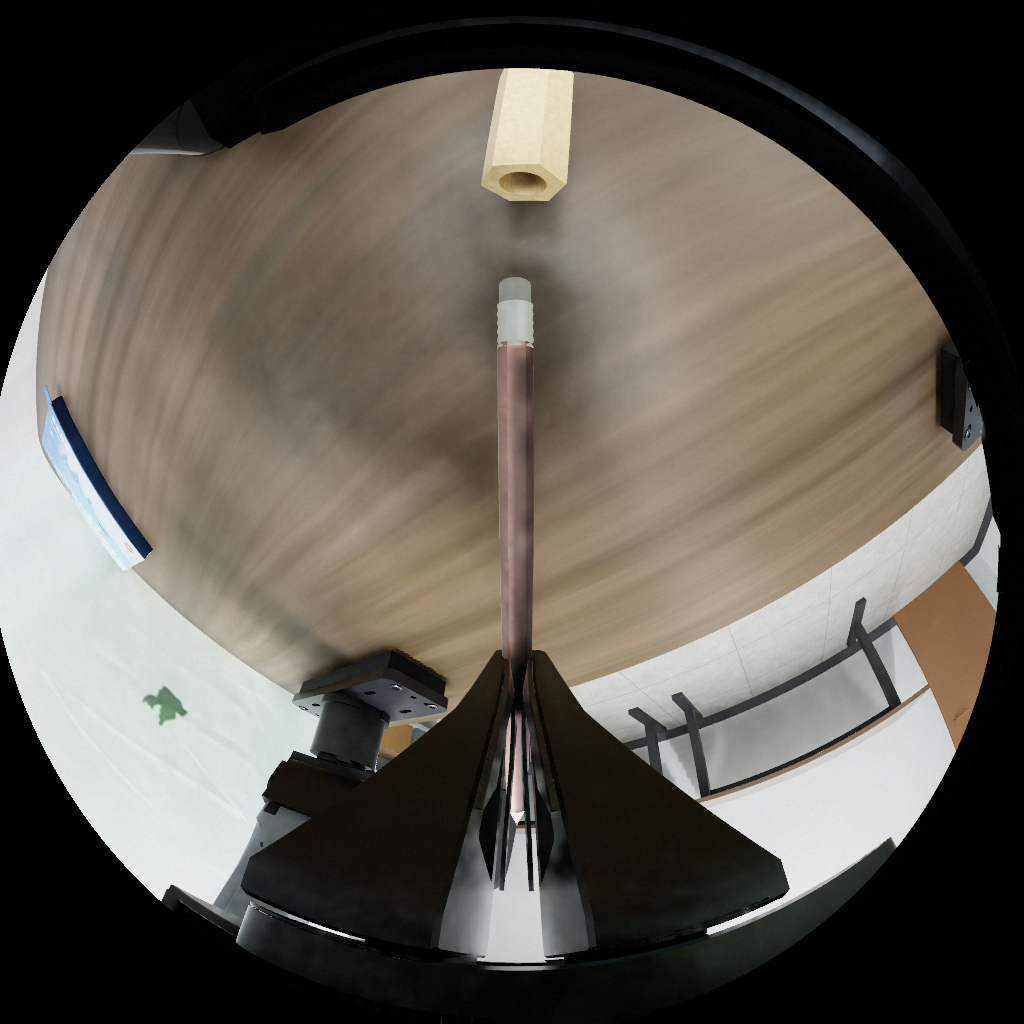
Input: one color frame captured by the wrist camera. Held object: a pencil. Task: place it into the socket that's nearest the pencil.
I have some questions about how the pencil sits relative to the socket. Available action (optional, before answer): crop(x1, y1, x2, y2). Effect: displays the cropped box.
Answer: crop(360, 120, 640, 400)
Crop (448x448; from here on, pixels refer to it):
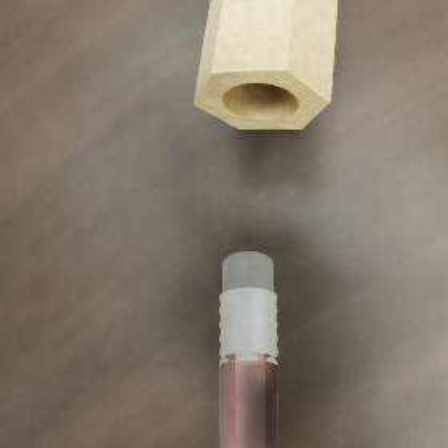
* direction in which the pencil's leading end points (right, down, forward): [-0.01, -0.97, -0.23]
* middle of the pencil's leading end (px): (247, 258)
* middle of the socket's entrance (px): (260, 102)
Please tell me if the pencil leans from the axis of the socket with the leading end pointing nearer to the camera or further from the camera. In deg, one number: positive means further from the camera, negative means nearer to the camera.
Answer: 5
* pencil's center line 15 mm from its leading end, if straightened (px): (237, 360)
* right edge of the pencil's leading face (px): (273, 258)
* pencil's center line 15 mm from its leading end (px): (248, 359)
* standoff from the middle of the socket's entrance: 26.9 mm
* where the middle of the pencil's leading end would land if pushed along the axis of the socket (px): (264, 102)
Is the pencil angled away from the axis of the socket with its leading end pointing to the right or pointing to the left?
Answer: left
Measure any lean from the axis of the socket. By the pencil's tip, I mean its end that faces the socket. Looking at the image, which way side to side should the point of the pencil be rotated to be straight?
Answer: Right
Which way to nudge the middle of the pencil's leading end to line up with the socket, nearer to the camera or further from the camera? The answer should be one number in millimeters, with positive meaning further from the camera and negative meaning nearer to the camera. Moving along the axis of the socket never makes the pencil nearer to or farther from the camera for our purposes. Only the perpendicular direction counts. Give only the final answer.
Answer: 0.1
